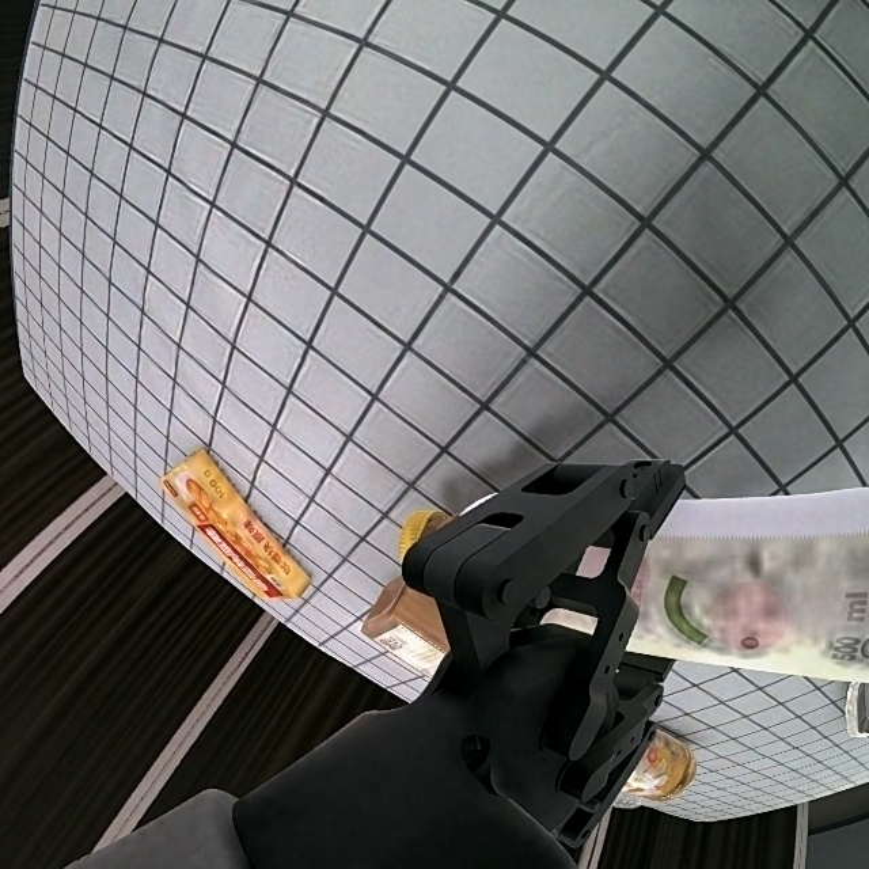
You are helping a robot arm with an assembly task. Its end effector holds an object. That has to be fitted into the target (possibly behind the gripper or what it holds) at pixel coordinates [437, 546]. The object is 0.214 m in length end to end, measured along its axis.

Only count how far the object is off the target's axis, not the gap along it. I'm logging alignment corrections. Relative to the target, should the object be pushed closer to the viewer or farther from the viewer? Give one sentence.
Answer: It should be pushed farther from the viewer.
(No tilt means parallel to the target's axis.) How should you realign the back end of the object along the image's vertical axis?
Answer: Tilt it up
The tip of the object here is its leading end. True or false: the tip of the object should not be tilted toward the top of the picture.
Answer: True
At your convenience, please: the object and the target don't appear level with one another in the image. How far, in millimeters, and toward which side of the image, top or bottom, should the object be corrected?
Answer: Toward the top, 2 mm
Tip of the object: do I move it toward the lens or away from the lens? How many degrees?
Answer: Toward the lens, 17°
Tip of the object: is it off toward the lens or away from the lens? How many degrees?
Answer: Away from the lens, 17°
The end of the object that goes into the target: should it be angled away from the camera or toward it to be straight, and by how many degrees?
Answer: Toward the camera, 17°
